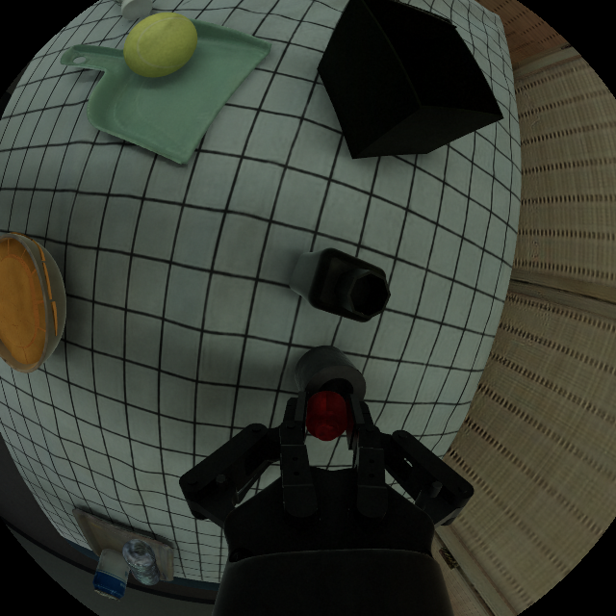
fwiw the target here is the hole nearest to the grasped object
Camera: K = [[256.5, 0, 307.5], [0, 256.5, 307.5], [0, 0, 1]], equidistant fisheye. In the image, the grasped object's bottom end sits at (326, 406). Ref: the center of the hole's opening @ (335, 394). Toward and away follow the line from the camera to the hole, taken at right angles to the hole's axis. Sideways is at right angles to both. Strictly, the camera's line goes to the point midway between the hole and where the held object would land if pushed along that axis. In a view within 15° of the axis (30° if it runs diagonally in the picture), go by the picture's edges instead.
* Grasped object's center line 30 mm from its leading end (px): (327, 433)
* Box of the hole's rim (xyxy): [316, 378, 353, 410]
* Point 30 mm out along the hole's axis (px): (348, 417)
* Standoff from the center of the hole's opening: 9.9 mm
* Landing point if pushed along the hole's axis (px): (322, 399)
